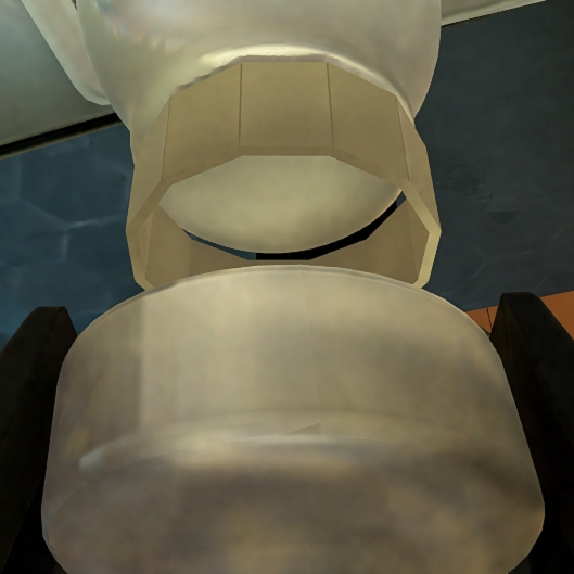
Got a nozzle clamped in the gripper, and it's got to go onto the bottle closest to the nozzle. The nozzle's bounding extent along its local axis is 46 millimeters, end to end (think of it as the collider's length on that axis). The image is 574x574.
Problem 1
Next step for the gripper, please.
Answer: Move the nozzle 6.4 mm further from the camera. Then slide it straight on.
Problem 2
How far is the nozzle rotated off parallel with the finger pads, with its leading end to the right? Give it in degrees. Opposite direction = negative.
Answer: 1
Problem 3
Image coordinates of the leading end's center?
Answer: (279, 388)
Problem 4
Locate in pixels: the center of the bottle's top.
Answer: (282, 256)
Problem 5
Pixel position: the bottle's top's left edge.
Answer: (127, 259)
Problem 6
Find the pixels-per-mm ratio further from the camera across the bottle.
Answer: 5.0
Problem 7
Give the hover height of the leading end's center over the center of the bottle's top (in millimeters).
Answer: 22.2 mm
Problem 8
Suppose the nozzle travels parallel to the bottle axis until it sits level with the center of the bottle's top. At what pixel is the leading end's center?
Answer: (277, 223)
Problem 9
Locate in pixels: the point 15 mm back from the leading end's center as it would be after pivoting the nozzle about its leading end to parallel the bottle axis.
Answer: (281, 536)
